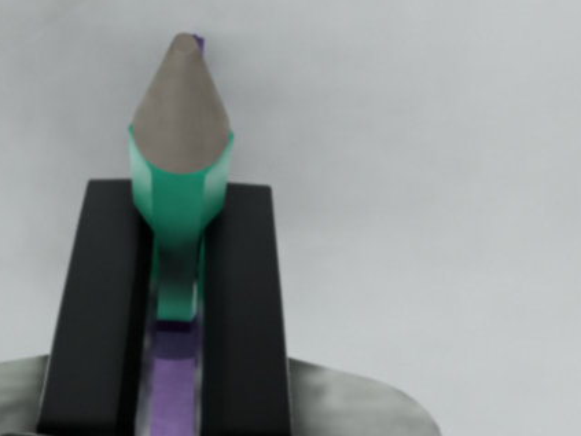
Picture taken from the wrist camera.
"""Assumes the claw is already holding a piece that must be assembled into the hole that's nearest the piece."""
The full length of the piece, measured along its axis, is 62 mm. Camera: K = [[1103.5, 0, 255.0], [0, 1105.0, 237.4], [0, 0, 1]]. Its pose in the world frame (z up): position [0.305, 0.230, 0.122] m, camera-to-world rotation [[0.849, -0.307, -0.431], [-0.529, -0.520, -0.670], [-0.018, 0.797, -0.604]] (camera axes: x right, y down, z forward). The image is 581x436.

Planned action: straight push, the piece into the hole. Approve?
No. Tilt the piece's back end 18.6° to the far side, pivoting on its leading end. Move the piece 0.5 mm to the near side. Then push it straight in.
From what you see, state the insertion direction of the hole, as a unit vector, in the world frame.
[-0.61, -0.79, 0.00]
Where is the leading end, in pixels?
[174, 292]
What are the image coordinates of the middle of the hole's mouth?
[173, 304]
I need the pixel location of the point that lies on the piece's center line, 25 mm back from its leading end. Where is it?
[177, 224]
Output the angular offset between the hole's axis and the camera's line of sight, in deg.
33.5
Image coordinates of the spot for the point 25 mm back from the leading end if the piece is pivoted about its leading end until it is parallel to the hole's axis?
[184, 154]
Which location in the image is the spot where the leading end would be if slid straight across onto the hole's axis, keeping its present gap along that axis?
[173, 295]
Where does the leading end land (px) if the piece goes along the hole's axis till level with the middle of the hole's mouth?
[174, 300]
